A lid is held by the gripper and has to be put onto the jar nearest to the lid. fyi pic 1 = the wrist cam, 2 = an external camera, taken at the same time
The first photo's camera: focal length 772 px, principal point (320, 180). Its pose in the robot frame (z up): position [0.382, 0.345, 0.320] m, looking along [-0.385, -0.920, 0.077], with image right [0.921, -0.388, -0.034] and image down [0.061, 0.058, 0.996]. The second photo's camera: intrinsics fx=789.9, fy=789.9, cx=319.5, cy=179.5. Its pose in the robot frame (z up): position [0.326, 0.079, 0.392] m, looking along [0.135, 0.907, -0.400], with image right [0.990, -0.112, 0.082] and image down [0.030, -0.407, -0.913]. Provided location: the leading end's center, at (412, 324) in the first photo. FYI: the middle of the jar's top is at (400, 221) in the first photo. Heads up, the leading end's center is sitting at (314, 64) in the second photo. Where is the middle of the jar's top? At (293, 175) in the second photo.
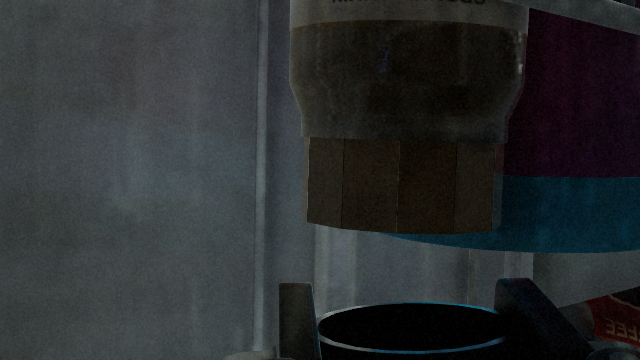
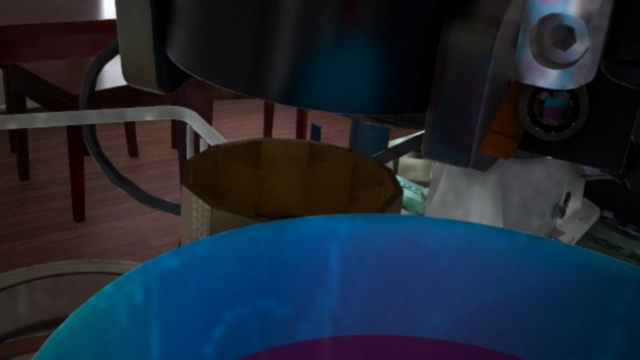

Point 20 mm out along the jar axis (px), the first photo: (396, 323)
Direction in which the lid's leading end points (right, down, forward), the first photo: [-0.04, -1.00, -0.06]
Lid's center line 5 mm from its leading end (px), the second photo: (319, 31)
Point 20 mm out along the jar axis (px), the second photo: (302, 61)
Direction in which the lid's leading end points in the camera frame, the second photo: [-0.16, 0.91, 0.40]
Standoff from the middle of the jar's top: 22.1 mm
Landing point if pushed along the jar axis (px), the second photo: (303, 198)
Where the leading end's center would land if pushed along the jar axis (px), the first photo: (417, 217)
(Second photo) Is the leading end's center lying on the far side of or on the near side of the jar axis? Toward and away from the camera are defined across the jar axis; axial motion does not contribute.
Near side
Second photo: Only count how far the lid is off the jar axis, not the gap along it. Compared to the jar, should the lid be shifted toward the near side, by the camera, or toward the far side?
Toward the far side, 8.9 mm.
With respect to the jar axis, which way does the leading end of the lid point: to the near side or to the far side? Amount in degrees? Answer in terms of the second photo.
0°
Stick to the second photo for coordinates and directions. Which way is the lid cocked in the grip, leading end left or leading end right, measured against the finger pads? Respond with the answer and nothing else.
Left
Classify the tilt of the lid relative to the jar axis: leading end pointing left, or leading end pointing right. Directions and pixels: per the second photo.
Left
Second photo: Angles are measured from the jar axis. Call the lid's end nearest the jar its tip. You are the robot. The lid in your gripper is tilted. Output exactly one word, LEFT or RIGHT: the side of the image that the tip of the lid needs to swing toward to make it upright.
RIGHT
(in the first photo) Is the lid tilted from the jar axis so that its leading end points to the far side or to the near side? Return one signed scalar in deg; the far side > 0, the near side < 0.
1
